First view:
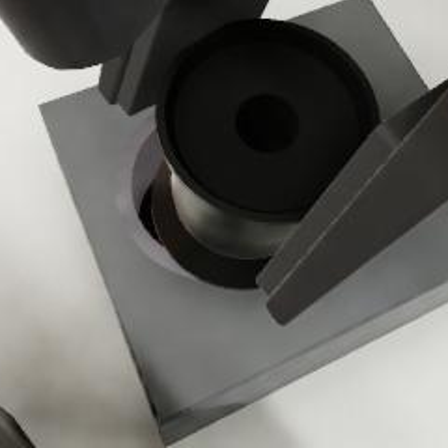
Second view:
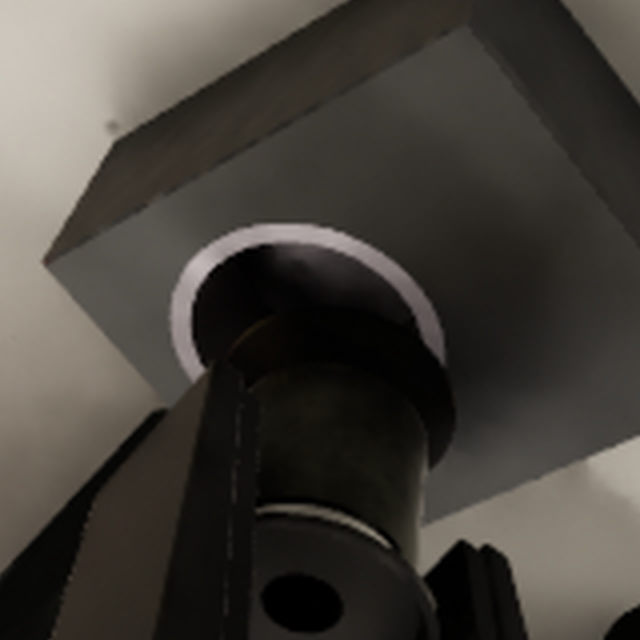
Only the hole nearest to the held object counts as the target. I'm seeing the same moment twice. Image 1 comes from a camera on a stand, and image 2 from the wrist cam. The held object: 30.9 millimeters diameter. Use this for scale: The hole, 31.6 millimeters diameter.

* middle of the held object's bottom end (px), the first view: [242, 200]
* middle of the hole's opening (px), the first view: [219, 179]
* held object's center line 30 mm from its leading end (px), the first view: [266, 126]
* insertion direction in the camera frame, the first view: [-0.11, 0.52, 0.85]
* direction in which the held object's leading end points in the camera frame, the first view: [-0.18, 0.49, 0.85]
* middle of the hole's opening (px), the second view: [305, 341]
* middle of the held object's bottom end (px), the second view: [336, 400]
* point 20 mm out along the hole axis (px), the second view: [270, 452]
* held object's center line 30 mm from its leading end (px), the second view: [303, 596]
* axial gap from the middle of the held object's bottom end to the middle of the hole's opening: 5 mm
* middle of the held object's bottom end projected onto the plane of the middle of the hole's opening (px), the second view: [343, 375]
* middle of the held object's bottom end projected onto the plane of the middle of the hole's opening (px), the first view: [240, 210]
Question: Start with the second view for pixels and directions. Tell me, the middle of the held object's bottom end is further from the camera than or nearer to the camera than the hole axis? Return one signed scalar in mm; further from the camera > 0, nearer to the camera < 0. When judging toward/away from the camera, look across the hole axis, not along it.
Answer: 4
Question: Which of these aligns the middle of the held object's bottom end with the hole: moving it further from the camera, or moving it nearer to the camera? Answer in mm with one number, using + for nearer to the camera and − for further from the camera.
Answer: 4
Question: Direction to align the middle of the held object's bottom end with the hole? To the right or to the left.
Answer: left
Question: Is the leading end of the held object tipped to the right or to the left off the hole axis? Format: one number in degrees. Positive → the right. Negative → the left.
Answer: -4
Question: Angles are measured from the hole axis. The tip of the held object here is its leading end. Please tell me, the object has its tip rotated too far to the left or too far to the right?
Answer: Too far to the left.
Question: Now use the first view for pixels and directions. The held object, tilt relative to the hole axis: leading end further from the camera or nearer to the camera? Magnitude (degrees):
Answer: further, 1°
